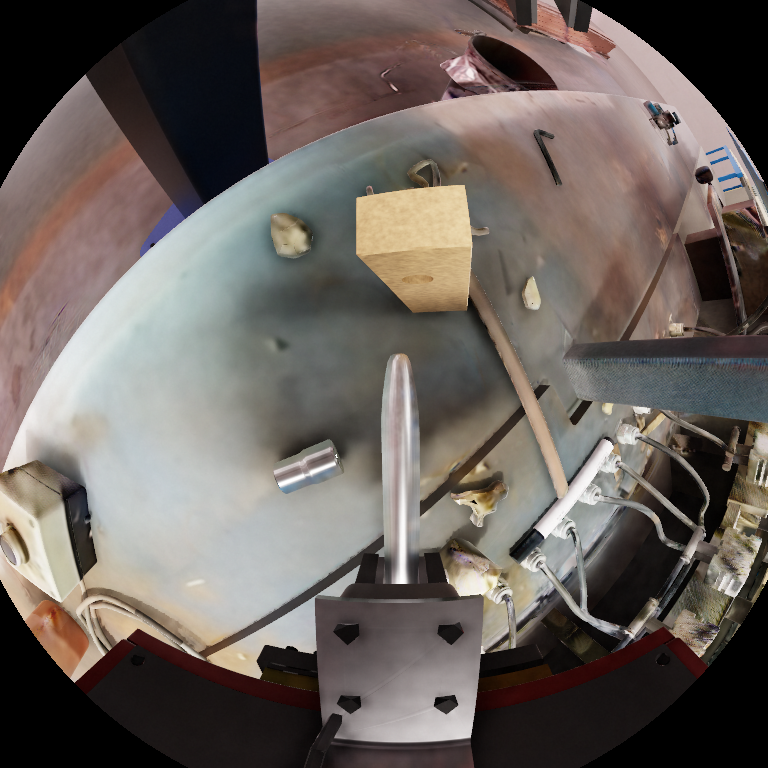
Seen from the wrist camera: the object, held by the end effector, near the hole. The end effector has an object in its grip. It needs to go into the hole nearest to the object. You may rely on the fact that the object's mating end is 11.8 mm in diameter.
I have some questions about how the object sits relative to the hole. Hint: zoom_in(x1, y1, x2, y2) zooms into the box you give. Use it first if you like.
zoom_in(240, 230, 480, 470)
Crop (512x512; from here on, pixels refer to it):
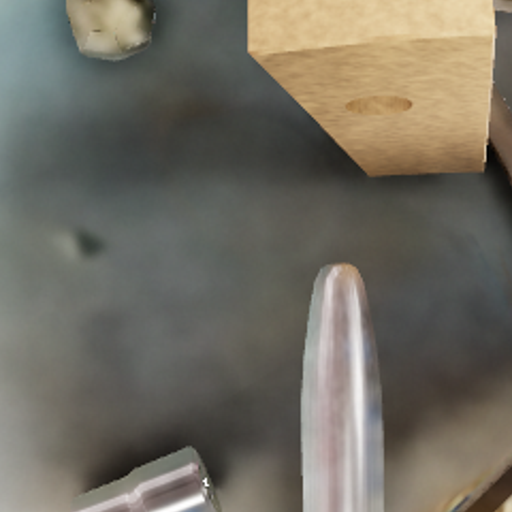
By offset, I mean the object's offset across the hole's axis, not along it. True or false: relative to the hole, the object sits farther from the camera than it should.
False
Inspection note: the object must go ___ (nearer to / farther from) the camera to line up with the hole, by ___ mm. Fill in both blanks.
Farther from, 3.0 mm
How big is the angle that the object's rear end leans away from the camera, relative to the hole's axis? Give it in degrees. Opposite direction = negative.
-6
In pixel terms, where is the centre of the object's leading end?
[338, 265]
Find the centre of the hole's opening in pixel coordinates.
[379, 105]
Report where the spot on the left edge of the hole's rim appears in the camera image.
[345, 106]
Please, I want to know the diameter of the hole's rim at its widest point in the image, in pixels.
68
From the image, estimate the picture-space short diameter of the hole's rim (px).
19
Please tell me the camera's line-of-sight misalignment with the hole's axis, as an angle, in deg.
73
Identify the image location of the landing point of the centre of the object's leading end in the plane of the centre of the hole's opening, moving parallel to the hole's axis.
[333, 102]
